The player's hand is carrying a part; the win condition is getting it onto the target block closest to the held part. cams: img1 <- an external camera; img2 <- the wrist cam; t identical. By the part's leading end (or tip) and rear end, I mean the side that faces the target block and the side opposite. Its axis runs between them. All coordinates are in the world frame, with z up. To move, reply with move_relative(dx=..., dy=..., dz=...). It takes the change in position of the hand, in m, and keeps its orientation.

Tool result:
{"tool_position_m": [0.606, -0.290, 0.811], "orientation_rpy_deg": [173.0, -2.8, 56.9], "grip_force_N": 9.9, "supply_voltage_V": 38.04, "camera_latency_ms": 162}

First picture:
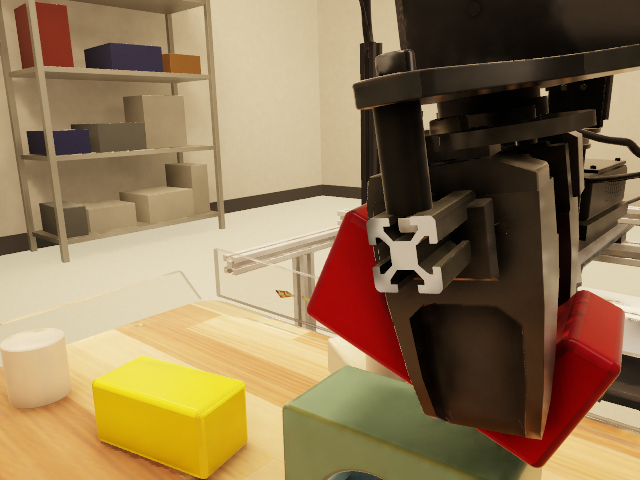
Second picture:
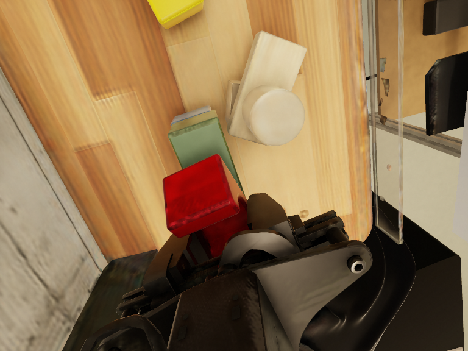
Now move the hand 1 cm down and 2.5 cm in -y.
move_relative(dx=0.000, dy=-0.025, dz=-0.010)
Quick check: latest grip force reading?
9.9 N
